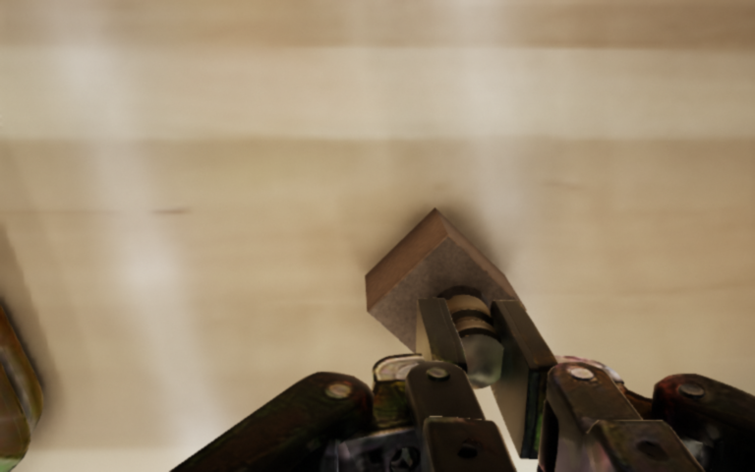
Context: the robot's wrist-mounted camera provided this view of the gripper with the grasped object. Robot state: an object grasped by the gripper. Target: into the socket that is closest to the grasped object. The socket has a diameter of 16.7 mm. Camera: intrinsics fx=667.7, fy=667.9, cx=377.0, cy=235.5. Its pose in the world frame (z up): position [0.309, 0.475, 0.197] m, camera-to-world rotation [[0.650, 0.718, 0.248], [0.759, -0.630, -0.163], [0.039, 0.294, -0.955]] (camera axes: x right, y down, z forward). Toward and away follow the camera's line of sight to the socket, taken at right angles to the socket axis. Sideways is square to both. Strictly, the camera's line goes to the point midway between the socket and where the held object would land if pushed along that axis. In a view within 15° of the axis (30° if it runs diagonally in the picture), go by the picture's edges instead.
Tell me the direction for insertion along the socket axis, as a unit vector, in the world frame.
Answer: [0.00, 0.00, -1.00]
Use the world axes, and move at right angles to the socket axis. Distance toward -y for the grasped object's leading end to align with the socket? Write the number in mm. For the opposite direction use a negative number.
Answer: 0
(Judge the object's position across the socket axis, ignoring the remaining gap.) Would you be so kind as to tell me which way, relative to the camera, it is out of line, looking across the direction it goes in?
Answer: Toward the camera
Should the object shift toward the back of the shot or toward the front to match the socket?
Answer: Toward the back
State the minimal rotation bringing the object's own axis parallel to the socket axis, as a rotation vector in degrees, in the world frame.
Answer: [-1, -1, 0]
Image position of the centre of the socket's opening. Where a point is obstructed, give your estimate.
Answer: (460, 313)
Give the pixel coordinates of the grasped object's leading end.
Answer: (460, 319)
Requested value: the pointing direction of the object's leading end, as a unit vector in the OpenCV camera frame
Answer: [-0.03, -0.32, 0.95]
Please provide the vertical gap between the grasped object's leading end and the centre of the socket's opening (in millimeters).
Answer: 8
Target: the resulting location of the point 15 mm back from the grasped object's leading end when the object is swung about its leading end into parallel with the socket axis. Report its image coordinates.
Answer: (470, 345)
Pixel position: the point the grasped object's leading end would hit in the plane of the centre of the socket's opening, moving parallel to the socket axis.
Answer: (456, 308)
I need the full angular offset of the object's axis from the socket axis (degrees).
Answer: 2
